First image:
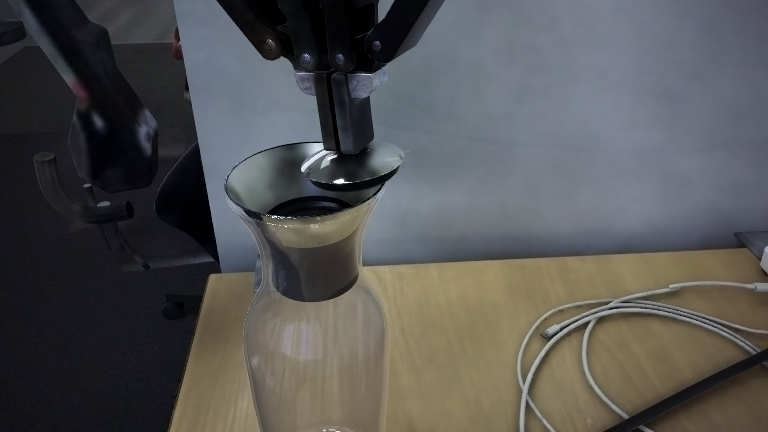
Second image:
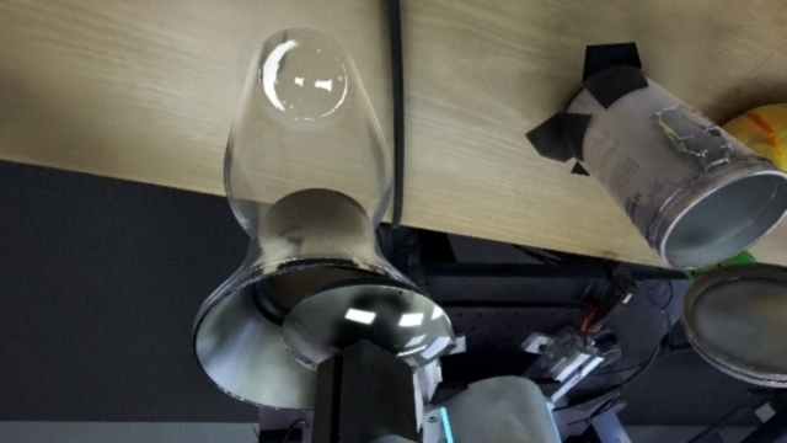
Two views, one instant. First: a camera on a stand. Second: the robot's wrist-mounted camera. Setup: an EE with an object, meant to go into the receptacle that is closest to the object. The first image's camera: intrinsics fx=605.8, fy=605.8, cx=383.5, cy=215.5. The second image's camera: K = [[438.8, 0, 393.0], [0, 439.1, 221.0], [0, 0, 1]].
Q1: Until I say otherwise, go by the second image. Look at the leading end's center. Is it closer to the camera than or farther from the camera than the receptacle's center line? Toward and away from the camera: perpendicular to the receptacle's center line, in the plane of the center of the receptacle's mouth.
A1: Closer
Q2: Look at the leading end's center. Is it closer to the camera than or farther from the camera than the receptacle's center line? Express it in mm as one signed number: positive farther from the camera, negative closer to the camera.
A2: -21
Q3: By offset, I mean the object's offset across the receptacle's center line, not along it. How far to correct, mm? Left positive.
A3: 17 mm
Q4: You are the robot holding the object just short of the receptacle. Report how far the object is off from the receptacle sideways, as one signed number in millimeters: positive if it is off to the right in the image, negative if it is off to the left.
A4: +17 mm
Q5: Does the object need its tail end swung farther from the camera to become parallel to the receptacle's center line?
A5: No
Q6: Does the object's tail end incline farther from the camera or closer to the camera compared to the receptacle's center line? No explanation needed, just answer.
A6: Farther
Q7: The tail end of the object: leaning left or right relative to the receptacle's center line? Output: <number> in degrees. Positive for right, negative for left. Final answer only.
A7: -7
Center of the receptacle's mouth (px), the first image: (305, 176)
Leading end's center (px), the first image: (354, 174)
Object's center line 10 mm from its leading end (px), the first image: (351, 155)
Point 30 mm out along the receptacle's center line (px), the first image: (301, 121)
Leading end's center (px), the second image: (367, 318)
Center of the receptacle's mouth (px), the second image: (318, 349)
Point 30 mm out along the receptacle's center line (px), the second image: (321, 435)
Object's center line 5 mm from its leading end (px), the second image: (367, 332)
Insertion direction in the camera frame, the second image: [-0.16, -0.62, 0.77]
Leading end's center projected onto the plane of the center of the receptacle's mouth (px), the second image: (365, 305)
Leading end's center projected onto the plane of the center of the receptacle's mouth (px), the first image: (354, 183)
